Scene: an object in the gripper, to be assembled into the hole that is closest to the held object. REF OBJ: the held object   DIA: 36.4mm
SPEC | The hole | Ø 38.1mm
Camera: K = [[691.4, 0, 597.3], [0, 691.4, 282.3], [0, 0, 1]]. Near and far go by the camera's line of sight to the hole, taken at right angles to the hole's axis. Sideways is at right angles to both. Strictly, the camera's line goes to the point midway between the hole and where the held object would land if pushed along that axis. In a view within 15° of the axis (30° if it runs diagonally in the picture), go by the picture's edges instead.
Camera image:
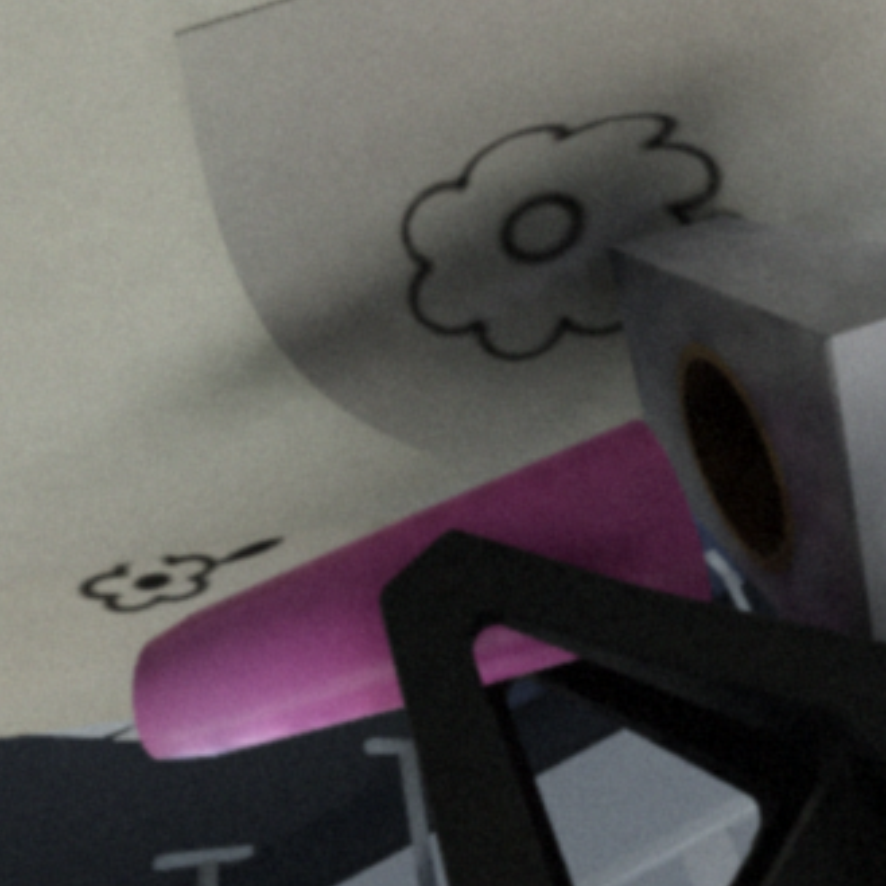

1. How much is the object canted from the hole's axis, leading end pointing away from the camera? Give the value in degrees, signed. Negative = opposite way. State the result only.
-0.2
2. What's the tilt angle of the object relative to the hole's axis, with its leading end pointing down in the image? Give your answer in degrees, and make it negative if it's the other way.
1.3
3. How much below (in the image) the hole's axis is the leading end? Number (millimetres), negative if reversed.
6.4
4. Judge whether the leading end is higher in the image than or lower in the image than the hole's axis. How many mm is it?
6.4 mm lower
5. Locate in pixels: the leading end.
(665, 516)
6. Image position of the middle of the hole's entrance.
(727, 454)
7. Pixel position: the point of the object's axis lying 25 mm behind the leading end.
(533, 564)
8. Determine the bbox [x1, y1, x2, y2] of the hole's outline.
[682, 358, 784, 557]
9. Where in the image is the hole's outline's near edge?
(762, 438)
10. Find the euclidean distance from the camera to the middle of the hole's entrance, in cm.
13.8 cm
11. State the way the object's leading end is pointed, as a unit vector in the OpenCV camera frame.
[0.94, -0.25, 0.23]
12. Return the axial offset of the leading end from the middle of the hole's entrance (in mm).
15.5
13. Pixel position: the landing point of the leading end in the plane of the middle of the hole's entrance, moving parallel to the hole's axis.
(741, 488)
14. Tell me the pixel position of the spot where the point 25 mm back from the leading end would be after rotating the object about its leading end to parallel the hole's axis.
(534, 567)
